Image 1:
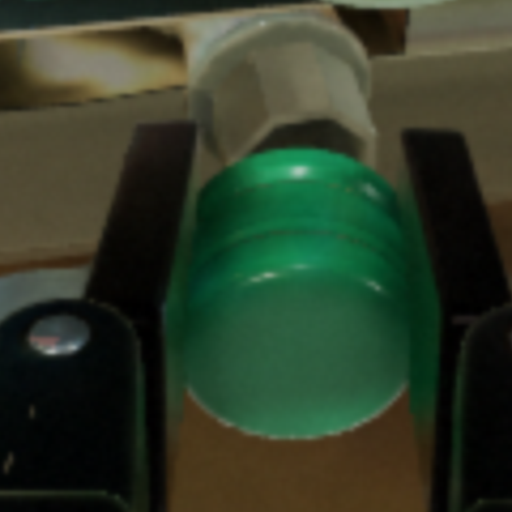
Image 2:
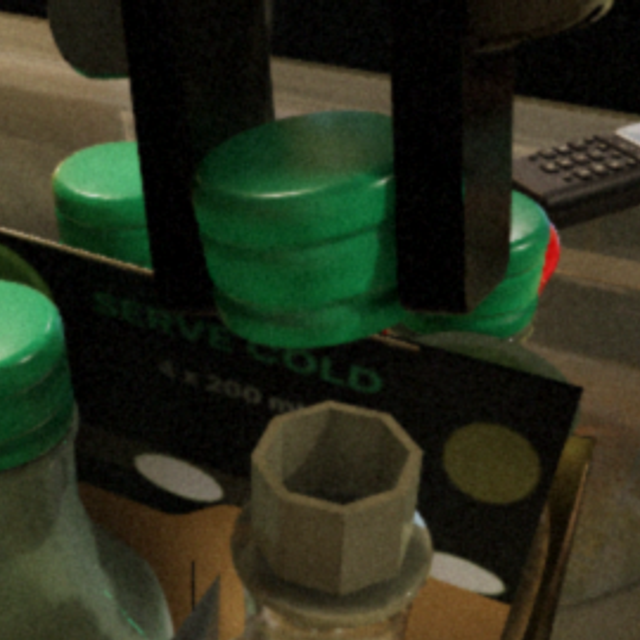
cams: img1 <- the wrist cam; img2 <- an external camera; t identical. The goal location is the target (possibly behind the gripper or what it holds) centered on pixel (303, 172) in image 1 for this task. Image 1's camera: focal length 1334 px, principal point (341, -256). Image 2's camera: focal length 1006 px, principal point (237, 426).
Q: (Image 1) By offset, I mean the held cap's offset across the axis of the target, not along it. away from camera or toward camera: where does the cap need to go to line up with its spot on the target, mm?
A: away from camera, 8 mm
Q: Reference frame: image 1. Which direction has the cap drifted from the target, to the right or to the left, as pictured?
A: It has drifted to the left.
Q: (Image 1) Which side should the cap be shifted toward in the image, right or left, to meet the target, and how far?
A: Right, 3 mm
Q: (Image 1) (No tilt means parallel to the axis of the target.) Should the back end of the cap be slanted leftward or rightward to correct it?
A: It should be slanted rightward.
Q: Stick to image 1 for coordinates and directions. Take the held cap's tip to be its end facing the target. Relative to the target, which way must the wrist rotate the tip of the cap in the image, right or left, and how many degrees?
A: Left, 12 degrees
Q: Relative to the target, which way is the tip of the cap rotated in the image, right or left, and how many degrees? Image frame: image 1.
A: Right, 12 degrees
